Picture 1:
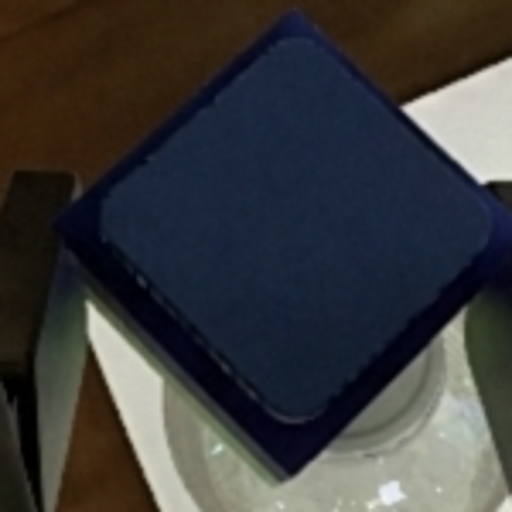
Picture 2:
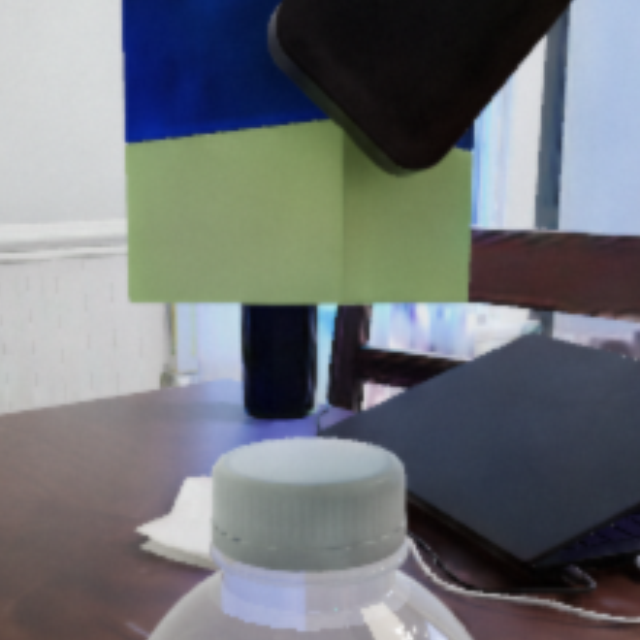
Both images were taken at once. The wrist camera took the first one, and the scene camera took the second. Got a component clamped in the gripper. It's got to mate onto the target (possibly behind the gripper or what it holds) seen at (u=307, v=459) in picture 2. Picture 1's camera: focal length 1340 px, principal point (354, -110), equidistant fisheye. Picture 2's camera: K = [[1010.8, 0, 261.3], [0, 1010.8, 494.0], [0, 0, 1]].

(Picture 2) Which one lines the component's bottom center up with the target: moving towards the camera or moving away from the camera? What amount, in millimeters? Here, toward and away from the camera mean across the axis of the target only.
Away, 7.7 mm

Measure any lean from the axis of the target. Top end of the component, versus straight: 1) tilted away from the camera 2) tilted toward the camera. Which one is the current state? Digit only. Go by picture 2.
1

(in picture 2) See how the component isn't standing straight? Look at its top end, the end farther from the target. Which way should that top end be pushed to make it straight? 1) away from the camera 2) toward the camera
2
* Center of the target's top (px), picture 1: (341, 350)
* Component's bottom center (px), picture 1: (273, 301)
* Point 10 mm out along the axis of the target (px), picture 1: (339, 337)
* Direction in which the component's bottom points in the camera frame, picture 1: [-0.10, 0.45, 0.88]
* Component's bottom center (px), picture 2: (302, 303)
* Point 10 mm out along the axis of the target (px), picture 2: (307, 390)
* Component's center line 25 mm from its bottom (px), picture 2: (304, 99)
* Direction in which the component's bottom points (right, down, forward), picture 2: [0.00, 0.98, 0.19]
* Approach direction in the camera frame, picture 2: [0.02, 0.95, 0.31]
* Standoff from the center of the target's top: 23.2 mm
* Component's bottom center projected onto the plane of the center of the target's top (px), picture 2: (303, 475)
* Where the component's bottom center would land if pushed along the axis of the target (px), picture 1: (285, 336)
